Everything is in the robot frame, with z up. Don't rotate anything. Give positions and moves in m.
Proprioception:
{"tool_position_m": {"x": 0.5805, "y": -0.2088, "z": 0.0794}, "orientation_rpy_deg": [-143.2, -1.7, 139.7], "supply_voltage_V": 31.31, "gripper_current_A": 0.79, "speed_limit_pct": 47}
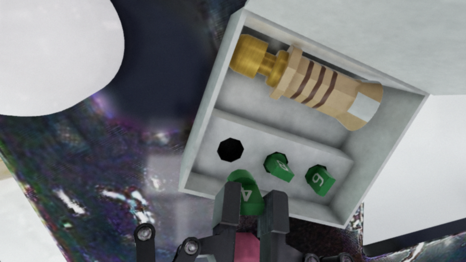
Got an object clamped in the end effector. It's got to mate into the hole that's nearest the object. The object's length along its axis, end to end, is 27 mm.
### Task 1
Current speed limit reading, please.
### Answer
47%
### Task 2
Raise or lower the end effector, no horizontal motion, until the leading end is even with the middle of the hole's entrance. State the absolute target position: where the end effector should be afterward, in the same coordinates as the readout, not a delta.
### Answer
{"x": 0.5805, "y": -0.2088, "z": 0.0478}
